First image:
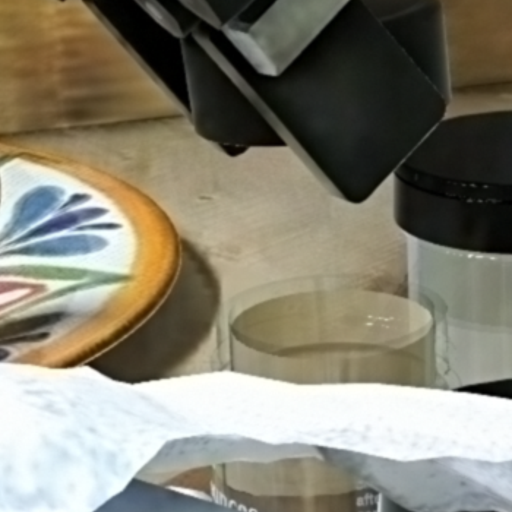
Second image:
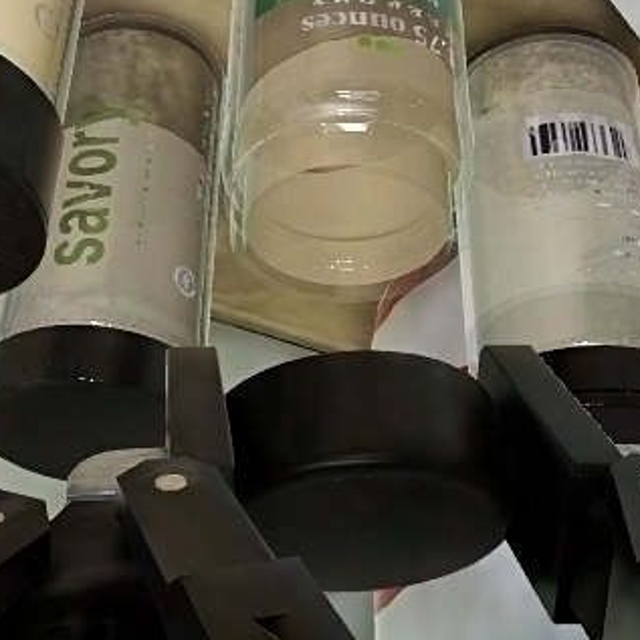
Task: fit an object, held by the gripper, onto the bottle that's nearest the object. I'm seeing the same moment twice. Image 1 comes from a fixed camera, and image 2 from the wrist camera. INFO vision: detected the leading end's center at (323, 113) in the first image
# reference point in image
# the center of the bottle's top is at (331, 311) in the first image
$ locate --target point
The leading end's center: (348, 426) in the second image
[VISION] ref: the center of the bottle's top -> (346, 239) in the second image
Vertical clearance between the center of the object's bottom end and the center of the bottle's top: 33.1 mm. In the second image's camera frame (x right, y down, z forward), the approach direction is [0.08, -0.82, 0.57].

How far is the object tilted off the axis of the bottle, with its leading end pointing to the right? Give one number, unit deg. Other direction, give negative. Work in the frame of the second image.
-5.1
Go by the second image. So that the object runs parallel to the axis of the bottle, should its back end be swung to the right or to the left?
left
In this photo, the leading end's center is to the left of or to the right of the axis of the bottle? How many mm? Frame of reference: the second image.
0.0 mm
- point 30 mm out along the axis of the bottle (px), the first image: (324, 132)
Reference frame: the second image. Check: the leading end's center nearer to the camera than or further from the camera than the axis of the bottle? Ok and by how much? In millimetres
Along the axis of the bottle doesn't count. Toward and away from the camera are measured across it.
0.2 mm nearer
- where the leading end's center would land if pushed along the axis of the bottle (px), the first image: (330, 312)
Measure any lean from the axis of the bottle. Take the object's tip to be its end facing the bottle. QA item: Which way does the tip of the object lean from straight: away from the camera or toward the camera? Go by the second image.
The tip leans 2.5° away from the camera.
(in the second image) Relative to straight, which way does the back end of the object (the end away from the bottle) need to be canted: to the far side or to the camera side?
Far side
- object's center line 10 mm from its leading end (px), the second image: (355, 490)
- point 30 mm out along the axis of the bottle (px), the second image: (348, 407)
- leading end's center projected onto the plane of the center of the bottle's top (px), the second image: (346, 238)
